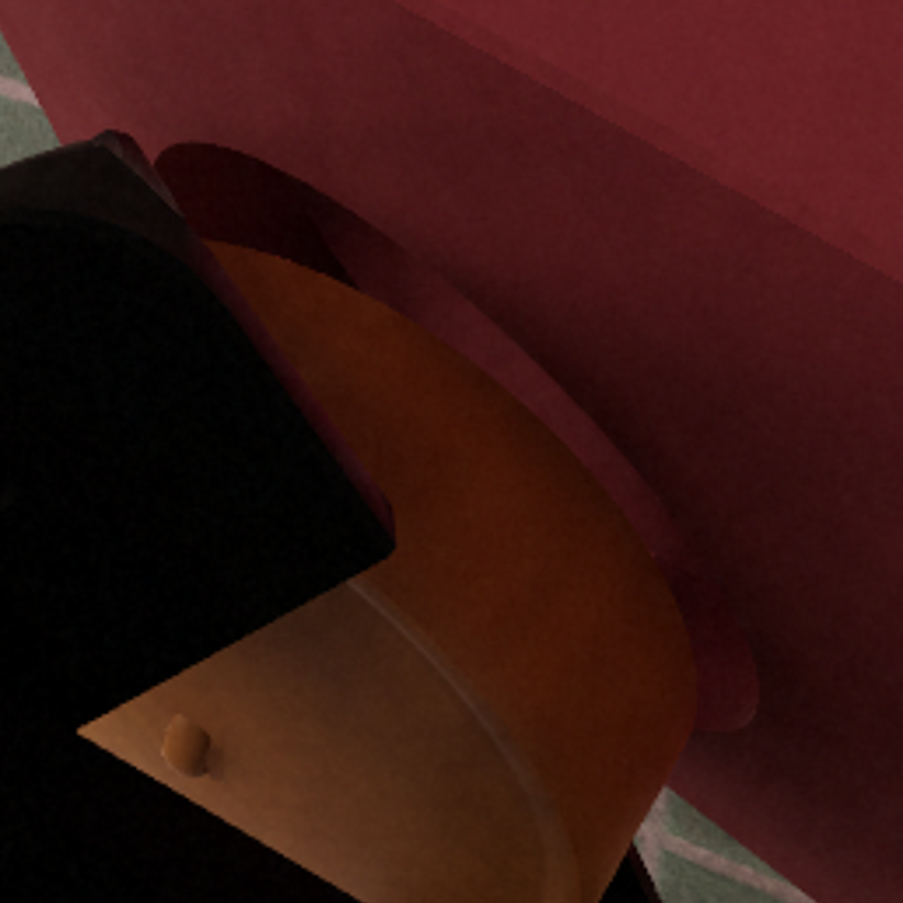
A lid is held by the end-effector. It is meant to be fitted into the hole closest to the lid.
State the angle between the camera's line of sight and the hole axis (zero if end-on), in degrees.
75
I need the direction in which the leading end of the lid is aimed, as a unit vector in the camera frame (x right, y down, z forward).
[0.52, -0.59, 0.62]
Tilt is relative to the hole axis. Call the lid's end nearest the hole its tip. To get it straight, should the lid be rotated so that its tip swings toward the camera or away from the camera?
Toward the camera
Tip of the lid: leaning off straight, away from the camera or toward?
Away
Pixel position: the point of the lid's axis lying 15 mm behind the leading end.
[242, 676]
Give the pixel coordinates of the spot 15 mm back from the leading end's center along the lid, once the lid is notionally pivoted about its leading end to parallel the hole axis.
[217, 674]
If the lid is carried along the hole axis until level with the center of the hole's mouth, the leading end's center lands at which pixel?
[440, 437]
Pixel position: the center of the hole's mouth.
[434, 444]
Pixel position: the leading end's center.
[349, 534]
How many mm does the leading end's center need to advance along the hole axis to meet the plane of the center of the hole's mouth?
11.1 mm
